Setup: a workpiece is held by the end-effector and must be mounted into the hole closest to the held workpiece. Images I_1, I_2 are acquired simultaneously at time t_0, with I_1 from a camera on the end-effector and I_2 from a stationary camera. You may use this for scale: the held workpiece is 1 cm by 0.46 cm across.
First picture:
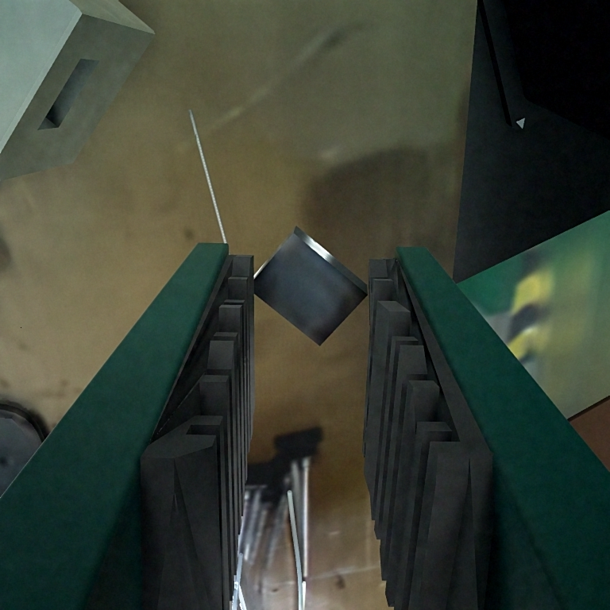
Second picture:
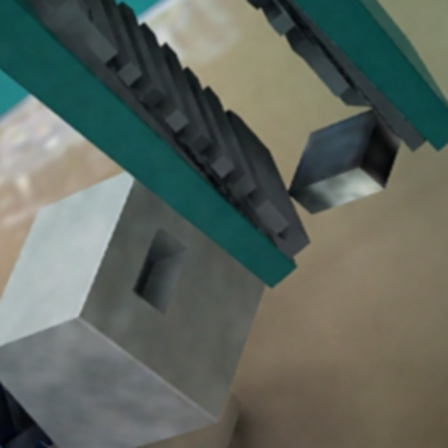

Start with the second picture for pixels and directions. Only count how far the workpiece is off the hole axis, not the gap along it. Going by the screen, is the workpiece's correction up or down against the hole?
The correction is down on the screen.

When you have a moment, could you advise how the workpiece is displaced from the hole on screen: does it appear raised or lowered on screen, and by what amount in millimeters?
Raised, 5 mm

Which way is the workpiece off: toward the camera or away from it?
Toward the camera, 2 mm.
